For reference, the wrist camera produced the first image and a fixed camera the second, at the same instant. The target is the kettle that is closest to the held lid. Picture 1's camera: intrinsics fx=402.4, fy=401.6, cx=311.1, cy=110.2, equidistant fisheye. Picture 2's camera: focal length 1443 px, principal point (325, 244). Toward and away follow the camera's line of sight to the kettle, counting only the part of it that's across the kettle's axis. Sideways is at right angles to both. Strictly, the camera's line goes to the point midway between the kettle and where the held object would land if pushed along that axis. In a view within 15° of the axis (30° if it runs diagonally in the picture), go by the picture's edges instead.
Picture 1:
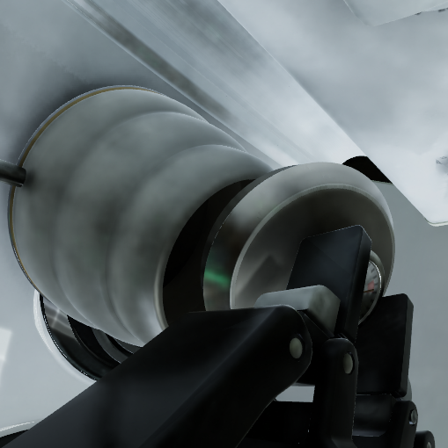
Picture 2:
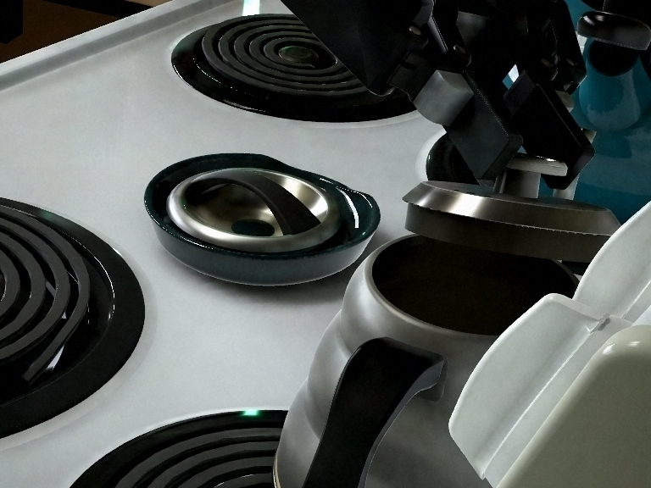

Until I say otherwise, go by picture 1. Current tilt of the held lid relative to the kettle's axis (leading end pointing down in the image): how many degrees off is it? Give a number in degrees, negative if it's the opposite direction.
-10
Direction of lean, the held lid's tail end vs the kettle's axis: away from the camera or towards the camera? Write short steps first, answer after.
If it were straight, the held lid would be seen about 58° from end-on
It's seen about 39° from end-on
Its tail end leans 58 - 39 = 19° towards the camera, so its leading end points away from the camera
Answer: towards
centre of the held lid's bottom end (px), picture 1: (297, 262)
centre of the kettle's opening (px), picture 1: (240, 270)
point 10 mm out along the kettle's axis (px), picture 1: (258, 278)
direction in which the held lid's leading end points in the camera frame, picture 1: [-0.55, -0.05, 0.84]
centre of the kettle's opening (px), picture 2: (474, 282)
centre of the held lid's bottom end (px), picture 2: (508, 242)
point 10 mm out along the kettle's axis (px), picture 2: (478, 259)
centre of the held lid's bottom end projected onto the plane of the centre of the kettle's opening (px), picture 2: (498, 295)
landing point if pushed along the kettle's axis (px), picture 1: (253, 246)
